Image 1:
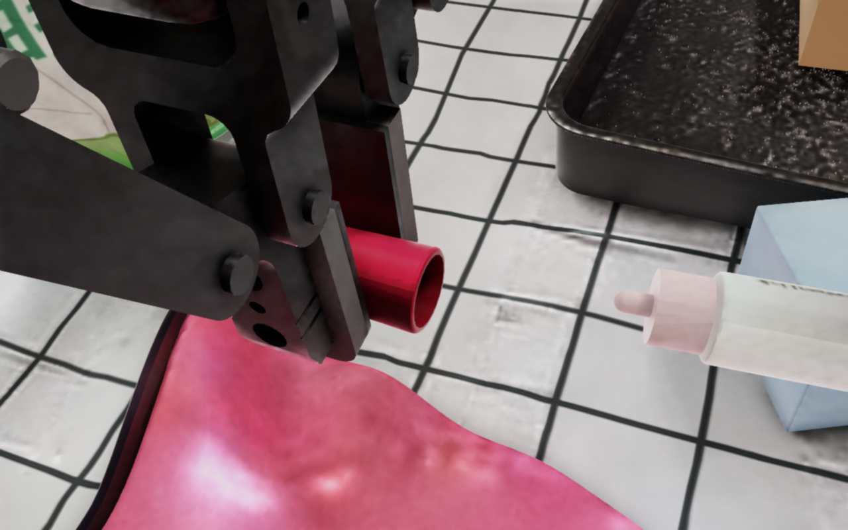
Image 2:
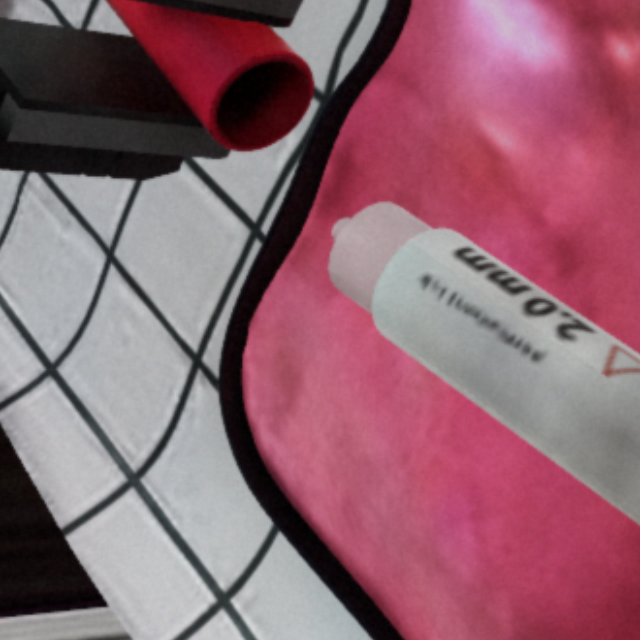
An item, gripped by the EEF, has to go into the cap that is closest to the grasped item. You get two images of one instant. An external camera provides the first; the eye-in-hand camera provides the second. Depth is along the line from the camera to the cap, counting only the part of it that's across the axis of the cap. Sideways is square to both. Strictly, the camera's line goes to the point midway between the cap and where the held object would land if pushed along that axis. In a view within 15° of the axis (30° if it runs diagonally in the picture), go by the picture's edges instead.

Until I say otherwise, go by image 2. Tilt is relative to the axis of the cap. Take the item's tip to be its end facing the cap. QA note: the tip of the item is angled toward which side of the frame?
Left
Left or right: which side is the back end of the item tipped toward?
Right
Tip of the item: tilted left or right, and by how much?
Left by 10°
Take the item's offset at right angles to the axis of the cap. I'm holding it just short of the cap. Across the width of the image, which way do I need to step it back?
To the right.
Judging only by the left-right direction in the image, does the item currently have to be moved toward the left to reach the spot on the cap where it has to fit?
No
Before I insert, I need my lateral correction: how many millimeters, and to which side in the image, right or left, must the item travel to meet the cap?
3 mm, right
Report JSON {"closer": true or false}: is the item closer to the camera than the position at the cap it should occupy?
{"closer": true}
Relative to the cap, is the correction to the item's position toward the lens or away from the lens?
Away from the lens
